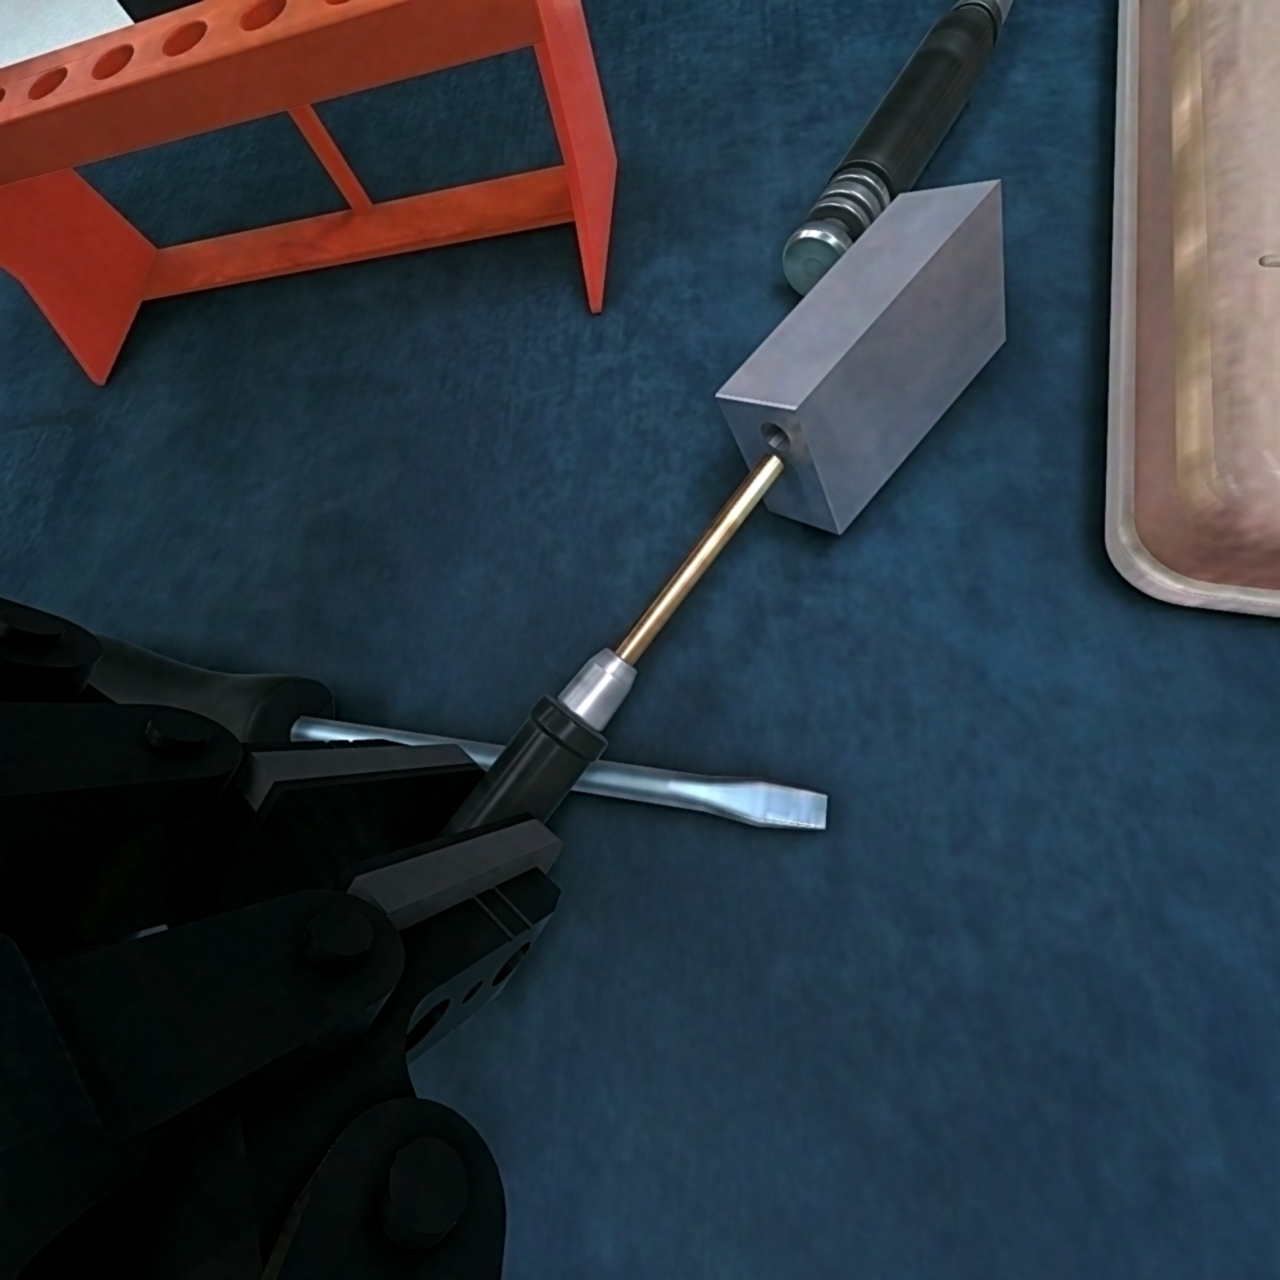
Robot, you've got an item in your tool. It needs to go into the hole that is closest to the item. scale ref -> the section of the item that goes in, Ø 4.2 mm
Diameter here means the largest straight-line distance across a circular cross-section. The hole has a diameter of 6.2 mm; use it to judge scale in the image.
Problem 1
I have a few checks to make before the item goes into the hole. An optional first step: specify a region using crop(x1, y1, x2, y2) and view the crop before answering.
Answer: crop(630, 370, 830, 570)
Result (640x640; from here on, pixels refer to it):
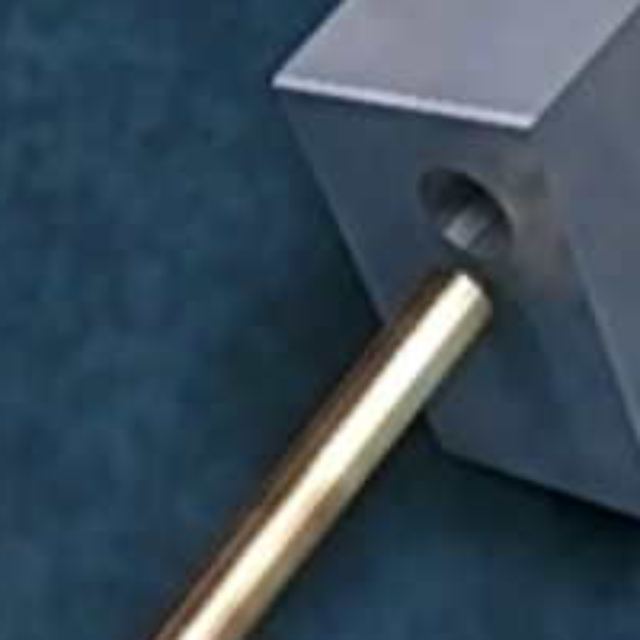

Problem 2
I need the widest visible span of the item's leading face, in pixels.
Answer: 78 px

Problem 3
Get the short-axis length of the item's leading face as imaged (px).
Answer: 38 px

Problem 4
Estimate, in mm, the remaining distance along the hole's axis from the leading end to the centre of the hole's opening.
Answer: 1.3 mm

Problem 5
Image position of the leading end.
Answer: (469, 281)

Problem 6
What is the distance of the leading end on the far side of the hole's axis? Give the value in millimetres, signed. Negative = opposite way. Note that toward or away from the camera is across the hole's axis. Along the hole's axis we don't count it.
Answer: 2.4

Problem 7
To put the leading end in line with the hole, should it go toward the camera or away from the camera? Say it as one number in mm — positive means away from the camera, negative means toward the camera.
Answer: -2.4

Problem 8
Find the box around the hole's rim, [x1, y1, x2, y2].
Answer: [419, 166, 514, 259]

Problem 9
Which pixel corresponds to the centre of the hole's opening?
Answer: (465, 214)

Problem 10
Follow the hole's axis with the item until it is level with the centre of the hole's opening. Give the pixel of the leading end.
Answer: (484, 263)

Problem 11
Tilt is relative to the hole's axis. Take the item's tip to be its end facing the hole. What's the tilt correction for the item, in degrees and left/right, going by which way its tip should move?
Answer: 4° right

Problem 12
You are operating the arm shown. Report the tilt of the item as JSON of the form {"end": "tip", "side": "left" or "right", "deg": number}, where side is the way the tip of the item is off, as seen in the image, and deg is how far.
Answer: {"end": "tip", "side": "left", "deg": 4}

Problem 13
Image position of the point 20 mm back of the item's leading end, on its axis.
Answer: (250, 566)

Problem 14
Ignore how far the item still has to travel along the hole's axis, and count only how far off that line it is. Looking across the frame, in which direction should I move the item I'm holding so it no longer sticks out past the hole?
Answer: To the left.

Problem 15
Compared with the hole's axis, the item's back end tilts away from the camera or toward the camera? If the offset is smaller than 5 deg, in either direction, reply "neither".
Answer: neither

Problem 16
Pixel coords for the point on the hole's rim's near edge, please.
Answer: (486, 189)

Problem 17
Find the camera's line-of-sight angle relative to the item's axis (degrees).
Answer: 63 deg

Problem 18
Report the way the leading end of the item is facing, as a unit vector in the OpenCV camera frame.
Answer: [0.61, -0.79, 0.09]
